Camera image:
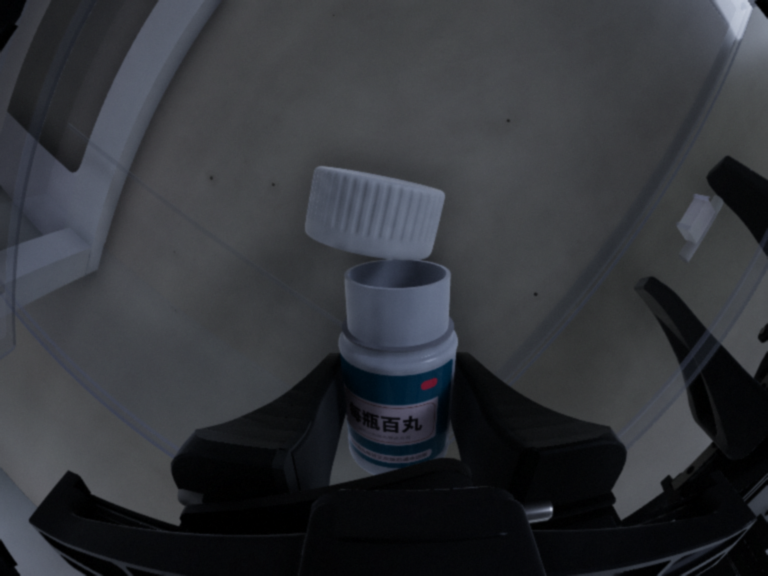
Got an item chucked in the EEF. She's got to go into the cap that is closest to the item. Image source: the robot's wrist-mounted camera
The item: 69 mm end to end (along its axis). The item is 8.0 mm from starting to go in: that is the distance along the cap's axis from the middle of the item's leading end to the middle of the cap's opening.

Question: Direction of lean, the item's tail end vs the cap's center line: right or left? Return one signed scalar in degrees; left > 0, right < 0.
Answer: -13
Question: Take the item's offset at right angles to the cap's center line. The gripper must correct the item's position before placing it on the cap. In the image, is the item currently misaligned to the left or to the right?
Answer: To the right
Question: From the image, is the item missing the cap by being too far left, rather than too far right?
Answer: No
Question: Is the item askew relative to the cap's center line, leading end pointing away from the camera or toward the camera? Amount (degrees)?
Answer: 0°
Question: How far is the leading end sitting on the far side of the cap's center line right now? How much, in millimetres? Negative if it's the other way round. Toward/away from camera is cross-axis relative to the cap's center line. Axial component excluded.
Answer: +1.9
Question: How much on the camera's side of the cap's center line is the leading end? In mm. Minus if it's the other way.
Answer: -1.9
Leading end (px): (397, 272)
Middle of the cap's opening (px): (368, 239)
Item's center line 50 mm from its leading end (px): (398, 409)
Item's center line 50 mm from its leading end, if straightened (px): (366, 405)
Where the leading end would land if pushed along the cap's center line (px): (403, 245)
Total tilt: 13°
